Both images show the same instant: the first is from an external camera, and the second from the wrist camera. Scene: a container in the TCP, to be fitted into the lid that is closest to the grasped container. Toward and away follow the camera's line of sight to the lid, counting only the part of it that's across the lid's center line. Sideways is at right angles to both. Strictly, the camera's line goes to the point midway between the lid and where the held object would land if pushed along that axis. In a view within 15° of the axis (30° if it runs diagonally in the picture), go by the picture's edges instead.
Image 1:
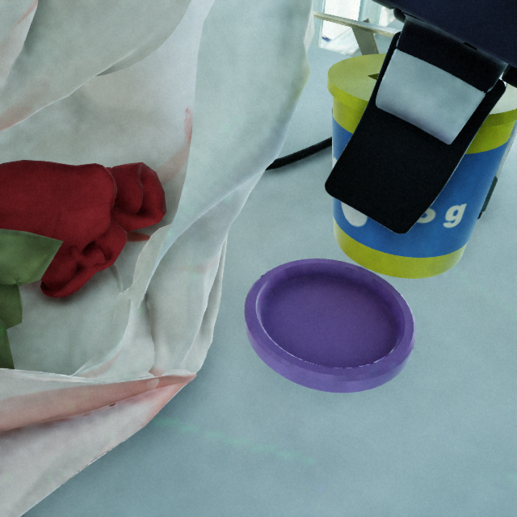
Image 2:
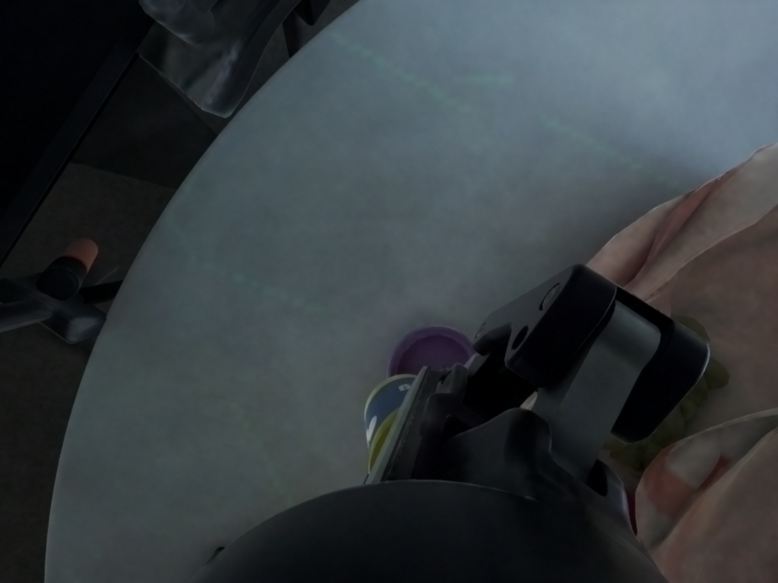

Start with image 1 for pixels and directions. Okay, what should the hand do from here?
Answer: Shift the container 14.4 mm left and 18.6 mm to the near side. Then push it straight in.
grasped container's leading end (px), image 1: [396, 240]
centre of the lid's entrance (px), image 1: [329, 309]
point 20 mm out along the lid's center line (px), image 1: [339, 255]
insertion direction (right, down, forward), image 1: [-0.05, 0.80, 0.60]
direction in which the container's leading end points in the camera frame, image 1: [-0.02, 0.80, 0.60]
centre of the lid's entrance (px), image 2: [436, 375]
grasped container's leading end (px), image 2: [402, 411]
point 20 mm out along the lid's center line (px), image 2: [447, 389]
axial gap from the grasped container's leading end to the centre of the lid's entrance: 16.4 mm
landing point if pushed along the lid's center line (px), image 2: [397, 398]
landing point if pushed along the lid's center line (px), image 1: [384, 282]
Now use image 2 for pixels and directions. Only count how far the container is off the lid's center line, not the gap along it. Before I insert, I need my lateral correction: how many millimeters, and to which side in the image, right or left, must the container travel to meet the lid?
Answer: 23.5 mm, right
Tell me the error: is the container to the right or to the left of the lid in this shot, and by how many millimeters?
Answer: To the left, 23.5 millimeters
